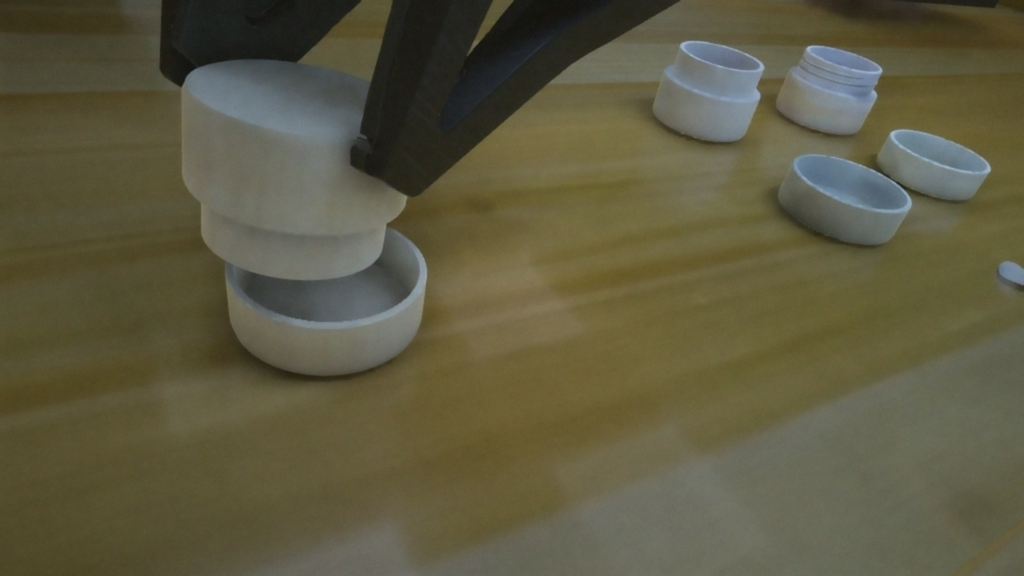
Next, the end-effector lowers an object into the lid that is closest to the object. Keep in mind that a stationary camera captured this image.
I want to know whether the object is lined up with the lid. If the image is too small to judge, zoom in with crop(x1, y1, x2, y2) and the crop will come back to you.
crop(40, 0, 520, 480)
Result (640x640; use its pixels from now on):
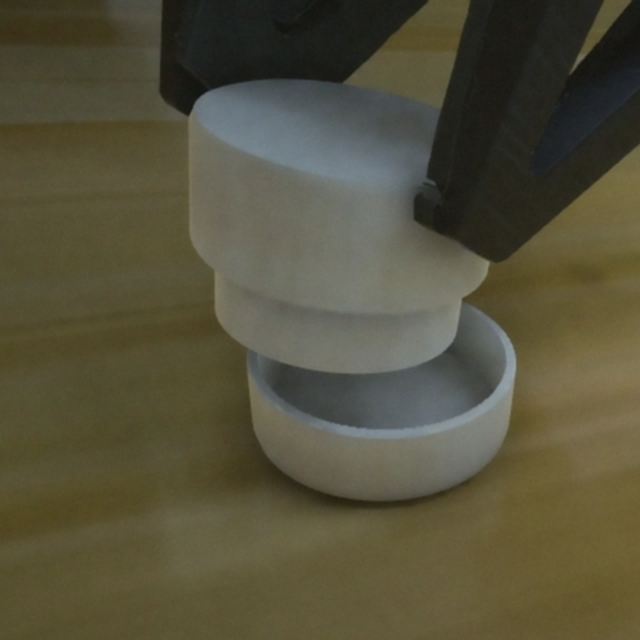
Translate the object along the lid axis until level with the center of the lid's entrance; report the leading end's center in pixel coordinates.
[342, 344]
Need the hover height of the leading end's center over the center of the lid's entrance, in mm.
5 mm
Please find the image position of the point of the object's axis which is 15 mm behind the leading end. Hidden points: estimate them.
[351, 200]
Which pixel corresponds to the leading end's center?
[341, 311]
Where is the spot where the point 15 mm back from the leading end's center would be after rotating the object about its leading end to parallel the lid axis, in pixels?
[339, 203]
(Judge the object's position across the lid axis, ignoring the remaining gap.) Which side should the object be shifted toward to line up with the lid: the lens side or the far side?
the lens side
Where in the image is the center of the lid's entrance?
[387, 351]
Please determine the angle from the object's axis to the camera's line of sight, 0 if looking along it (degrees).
61.4°
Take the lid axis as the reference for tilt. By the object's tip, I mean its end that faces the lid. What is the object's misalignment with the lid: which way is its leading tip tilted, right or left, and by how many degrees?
Left, 5.1 degrees
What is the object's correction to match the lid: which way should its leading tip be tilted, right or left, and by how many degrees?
Right, 5.1 degrees
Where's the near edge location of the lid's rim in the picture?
[389, 429]
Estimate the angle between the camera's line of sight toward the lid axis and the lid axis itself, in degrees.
54.0°
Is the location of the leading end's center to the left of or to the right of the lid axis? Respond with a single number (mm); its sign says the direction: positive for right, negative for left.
-6
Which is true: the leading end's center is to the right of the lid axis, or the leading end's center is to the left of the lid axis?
left
